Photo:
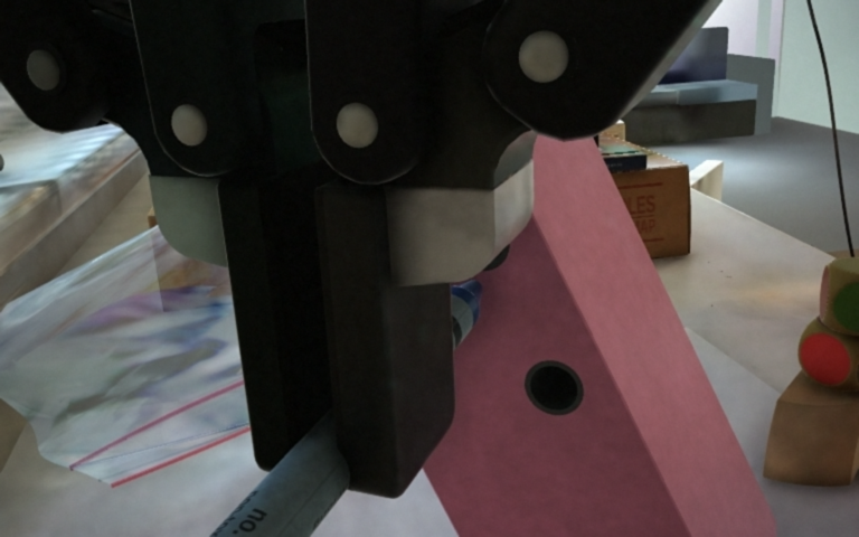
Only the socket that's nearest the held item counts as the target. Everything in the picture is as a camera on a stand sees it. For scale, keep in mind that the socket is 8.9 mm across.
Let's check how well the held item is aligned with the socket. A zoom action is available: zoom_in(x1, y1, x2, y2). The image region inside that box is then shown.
zoom_in(390, 180, 570, 360)
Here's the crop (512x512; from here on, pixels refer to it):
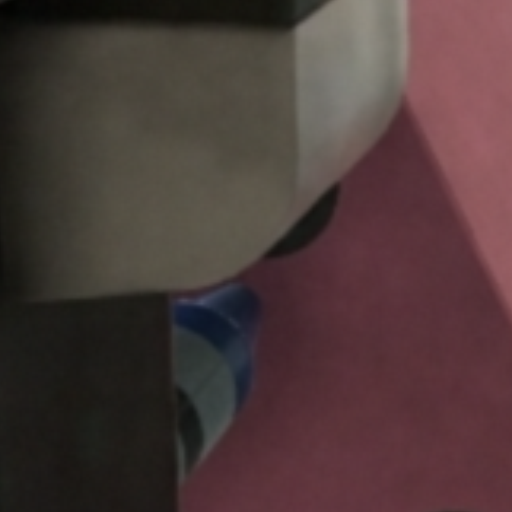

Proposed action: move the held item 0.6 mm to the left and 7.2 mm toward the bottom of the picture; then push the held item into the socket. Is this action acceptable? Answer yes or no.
No. That move goes the wrong way. Tilt the held item's back end 3° toward the top of the picture, pivoting on its leading end. Shift the held item 0.6 mm to the left and 7.2 mm toward the top of the picture. Then slide it straight in.
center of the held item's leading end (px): (243, 302)
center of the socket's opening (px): (255, 175)
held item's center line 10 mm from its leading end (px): (188, 366)
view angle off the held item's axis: 30°
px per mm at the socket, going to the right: 15.1
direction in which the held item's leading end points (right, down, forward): [0.37, -0.36, 0.86]
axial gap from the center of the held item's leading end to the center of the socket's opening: 3.7 mm
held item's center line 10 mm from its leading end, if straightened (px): (186, 358)
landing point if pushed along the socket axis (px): (262, 283)
